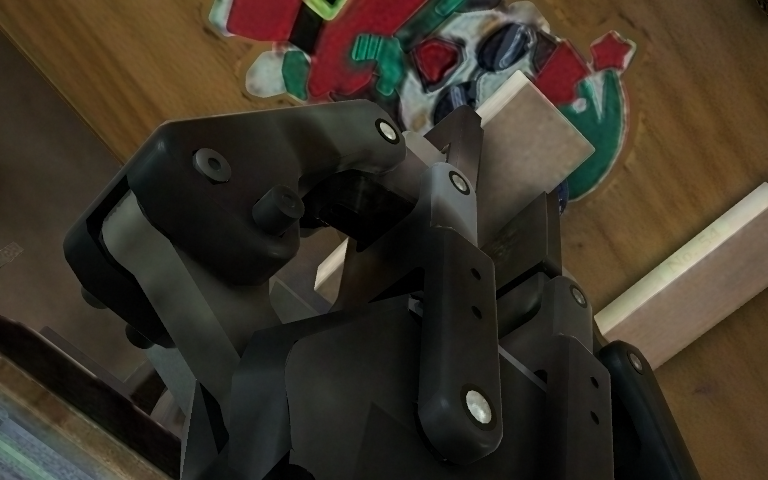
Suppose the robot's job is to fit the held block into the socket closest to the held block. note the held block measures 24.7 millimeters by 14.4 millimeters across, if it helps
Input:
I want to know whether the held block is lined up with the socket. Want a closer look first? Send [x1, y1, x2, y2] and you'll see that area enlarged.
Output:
[170, 0, 570, 400]
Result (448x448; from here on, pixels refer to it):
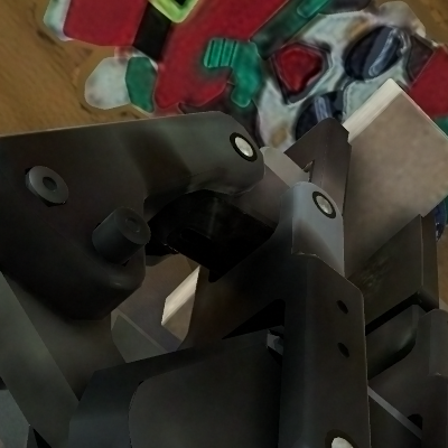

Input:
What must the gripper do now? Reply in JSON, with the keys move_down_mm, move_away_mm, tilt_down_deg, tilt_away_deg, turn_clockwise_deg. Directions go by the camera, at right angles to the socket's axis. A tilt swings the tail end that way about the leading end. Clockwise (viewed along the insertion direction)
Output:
{"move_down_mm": -3.6, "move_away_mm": -4.8, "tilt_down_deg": 1, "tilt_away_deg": -1, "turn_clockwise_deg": 3}

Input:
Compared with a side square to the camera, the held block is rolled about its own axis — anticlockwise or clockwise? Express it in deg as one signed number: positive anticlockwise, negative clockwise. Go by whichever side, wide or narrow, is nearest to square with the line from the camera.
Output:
18
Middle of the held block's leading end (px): [200, 342]
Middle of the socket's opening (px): [154, 364]
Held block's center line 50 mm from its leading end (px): [349, 202]
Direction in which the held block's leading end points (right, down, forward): [-0.69, 0.67, 0.28]

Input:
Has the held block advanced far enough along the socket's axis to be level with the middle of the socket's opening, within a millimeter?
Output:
No
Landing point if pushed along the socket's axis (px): [170, 370]
